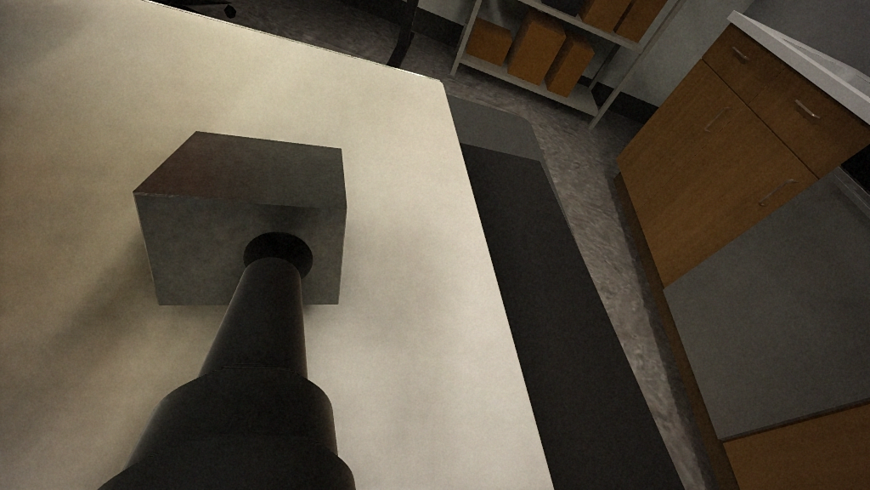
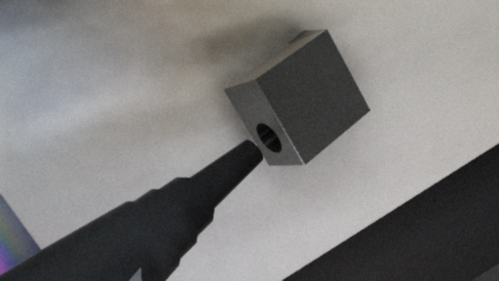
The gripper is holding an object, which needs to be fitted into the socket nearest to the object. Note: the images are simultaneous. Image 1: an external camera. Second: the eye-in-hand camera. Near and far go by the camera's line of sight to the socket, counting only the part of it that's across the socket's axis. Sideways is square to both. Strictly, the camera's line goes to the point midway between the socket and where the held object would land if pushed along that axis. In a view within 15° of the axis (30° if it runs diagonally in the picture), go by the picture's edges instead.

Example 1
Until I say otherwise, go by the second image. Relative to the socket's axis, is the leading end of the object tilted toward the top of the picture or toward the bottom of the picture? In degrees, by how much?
1° up
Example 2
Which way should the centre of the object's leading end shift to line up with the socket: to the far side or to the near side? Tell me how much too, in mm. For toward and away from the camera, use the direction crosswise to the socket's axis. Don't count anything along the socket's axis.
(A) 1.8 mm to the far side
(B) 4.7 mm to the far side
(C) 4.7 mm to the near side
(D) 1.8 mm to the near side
A
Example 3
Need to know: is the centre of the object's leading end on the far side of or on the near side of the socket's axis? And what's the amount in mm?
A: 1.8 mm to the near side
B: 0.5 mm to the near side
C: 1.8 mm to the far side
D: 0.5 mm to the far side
A
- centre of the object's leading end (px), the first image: (272, 279)
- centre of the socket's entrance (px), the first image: (279, 259)
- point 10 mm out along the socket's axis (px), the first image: (273, 289)
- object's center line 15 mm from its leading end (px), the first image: (262, 337)
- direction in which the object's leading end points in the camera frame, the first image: [-0.26, -0.53, 0.81]
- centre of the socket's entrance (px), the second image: (268, 138)
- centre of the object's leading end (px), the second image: (253, 150)
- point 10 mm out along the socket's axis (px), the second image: (250, 152)
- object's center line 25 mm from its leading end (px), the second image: (203, 191)
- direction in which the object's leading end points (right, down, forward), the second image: [0.71, -0.56, 0.42]
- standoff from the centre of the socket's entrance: 9.1 mm
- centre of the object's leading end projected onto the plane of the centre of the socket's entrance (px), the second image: (270, 137)
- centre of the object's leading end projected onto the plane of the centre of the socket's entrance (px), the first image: (277, 252)
